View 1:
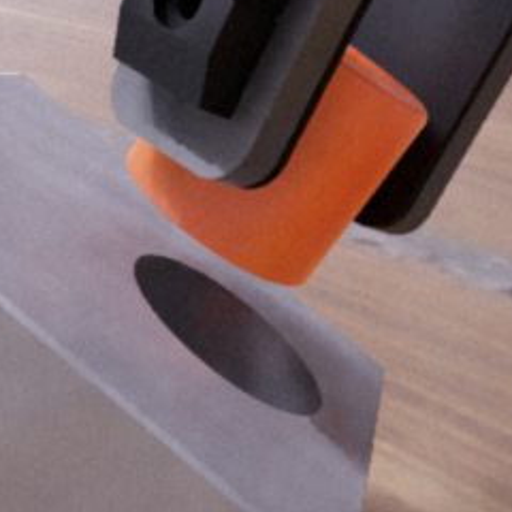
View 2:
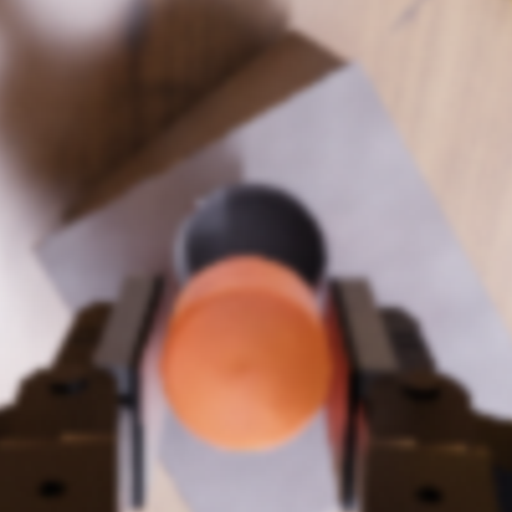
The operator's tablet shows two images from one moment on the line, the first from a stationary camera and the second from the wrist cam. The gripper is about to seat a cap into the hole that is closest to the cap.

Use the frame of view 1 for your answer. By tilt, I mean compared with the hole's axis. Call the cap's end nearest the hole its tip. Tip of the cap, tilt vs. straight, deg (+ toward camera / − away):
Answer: -2.5°

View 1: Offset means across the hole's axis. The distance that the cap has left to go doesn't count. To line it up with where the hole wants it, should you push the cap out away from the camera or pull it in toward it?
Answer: Pull in

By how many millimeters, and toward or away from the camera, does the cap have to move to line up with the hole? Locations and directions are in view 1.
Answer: 6.3 mm toward the camera.

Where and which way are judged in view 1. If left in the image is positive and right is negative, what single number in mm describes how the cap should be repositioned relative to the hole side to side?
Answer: -10.0 mm

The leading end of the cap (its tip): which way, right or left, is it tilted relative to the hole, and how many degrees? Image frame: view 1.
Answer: Right, 2.2°

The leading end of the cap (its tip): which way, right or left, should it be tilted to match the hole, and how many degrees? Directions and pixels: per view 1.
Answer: Left, 2.2°

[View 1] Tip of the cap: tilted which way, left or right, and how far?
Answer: 2.2° to the right
